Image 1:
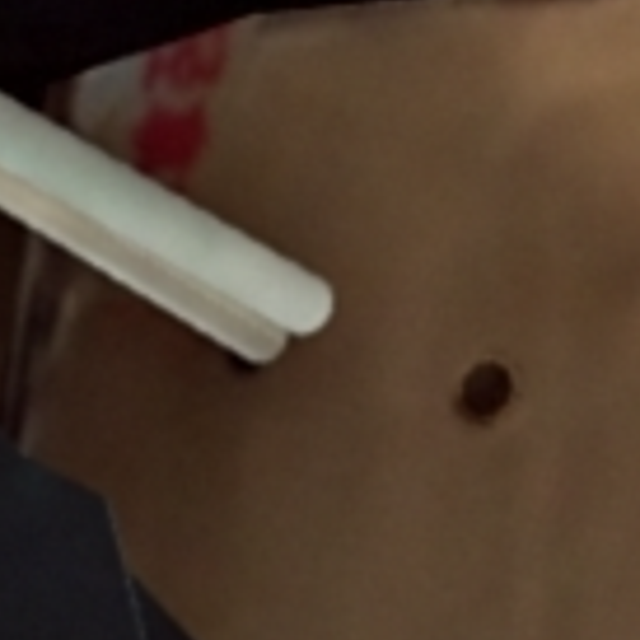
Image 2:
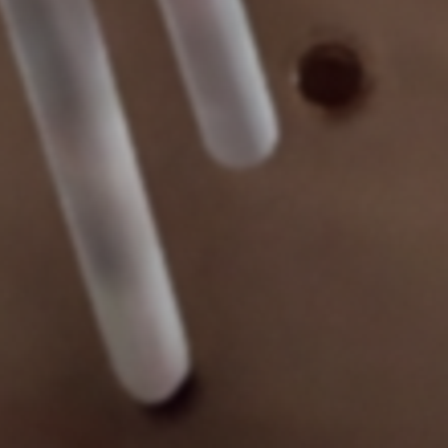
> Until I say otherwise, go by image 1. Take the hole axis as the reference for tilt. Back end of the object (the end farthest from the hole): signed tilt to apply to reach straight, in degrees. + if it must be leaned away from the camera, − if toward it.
-3°
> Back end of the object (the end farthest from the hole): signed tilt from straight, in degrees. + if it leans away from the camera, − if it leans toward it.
3°
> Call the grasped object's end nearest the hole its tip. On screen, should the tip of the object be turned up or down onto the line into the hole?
up
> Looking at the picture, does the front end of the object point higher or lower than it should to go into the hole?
lower
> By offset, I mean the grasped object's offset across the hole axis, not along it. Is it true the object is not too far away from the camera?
No
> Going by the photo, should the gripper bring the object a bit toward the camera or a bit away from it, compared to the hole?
A bit toward the camera, 9 mm.
